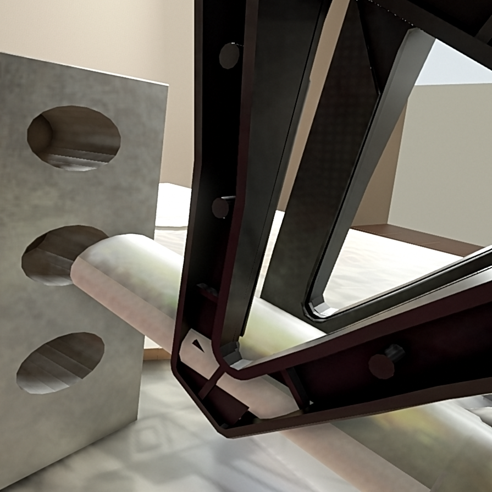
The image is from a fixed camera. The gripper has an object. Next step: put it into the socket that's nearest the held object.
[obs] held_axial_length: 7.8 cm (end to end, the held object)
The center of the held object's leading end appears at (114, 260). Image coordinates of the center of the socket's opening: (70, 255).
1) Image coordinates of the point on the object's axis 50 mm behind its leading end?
(338, 399)
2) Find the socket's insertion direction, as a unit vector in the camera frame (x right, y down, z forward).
[-0.72, -0.19, 0.66]
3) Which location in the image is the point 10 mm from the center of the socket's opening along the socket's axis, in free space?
(99, 265)
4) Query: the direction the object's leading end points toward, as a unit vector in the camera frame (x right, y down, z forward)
[-0.68, -0.36, 0.63]
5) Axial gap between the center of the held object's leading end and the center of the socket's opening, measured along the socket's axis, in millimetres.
15 mm
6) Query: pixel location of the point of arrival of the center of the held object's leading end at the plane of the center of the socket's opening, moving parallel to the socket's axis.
(69, 245)
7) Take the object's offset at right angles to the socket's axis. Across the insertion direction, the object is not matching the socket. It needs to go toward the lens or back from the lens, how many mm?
Back from the lens, 1 mm.
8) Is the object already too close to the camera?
Yes
